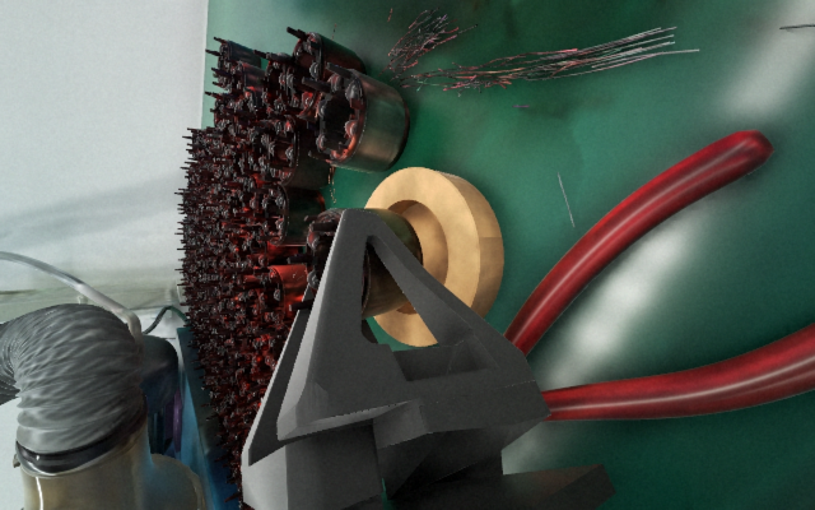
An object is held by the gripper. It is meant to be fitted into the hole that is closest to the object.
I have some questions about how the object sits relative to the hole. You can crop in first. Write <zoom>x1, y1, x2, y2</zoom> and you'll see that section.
<zoom>270, 100, 490, 320</zoom>
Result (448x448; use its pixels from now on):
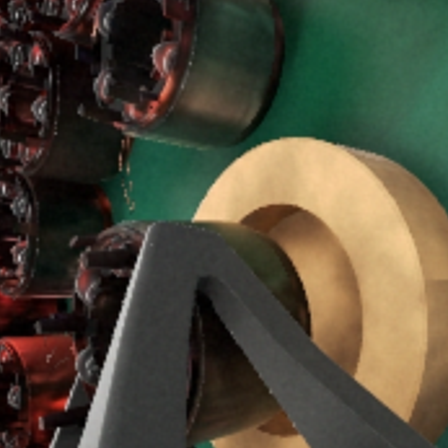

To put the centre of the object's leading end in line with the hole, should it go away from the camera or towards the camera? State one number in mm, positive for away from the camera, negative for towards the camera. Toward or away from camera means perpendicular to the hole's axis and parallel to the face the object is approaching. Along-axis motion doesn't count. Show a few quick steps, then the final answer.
Leading end at [243, 324], hole at [272, 320]
Gap along the axis ≈ 2.8 mm
Pushed straight in, it lands at [252, 323]
Its miss has a component of 20.5 px away from the camera
Scale that way ≈ 2.75 px/mm
Offset = 20.5 / 2.75 = 7.5 mm
=> -7.5

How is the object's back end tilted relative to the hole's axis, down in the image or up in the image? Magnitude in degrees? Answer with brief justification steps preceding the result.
Leading end at [243, 324]
30 mm back along its center line: [133, 339]
If it were straight, that would be at [132, 329]
The difference has a component of 9.9 px down in the image
At about 4.79 px/mm, that's 9.9 / 4.79 = 2.1 mm
Its back end leans asin(2.1 / 30) = 4° that way, so its leading end points up in the image
=> 4° down

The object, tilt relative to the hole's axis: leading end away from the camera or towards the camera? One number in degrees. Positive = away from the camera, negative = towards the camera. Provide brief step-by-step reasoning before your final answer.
Leading end at [243, 324]
30 mm back along its center line: [133, 339]
If it were straight, that would be at [132, 329]
The difference has a component of 0.6 px away from the camera
At about 2.43 px/mm, that's 0.6 / 2.43 = 0.2 mm
Its back end leans asin(0.2 / 30) = 0° that way
=> 0

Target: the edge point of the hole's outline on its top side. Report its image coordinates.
[267, 205]

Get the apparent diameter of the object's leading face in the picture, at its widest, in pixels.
191

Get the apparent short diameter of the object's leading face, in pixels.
121

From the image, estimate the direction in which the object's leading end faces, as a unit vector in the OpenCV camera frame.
[0.73, -0.10, 0.68]

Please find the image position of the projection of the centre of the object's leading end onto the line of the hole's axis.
[263, 320]
